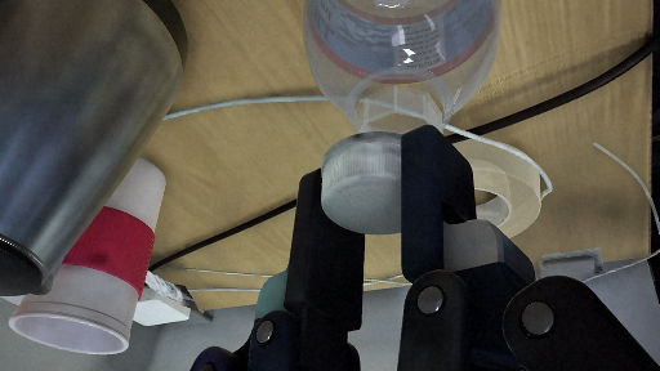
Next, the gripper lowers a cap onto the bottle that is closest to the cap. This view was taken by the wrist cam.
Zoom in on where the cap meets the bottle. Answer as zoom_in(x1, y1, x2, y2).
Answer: zoom_in(260, 10, 480, 230)
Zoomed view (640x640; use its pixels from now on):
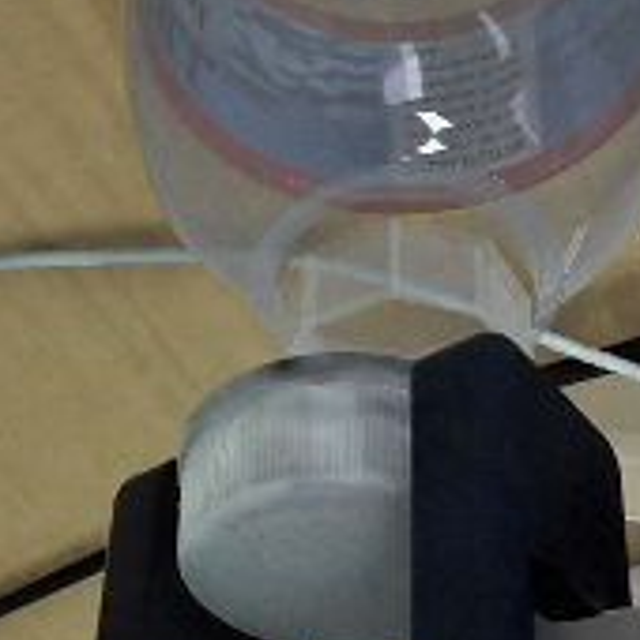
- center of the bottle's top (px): [403, 374]
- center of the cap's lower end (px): [344, 457]
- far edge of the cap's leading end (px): [345, 548]
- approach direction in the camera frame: [0.08, -0.81, 0.58]
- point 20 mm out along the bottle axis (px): [402, 551]
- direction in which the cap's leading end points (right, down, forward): [0.07, -0.82, 0.56]
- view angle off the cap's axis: 53.4°
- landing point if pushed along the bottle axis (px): [348, 351]
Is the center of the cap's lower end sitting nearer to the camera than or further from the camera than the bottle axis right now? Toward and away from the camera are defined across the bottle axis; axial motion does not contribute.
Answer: nearer
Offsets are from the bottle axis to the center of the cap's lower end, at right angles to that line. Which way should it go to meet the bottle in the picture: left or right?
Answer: Right
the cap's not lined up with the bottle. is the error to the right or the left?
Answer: to the left
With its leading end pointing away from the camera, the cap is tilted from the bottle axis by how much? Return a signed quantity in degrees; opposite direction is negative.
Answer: -0.9
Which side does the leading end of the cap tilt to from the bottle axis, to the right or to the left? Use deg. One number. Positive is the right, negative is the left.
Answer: -0.7
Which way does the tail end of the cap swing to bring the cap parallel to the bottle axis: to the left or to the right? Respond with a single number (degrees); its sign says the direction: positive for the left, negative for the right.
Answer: 0.7
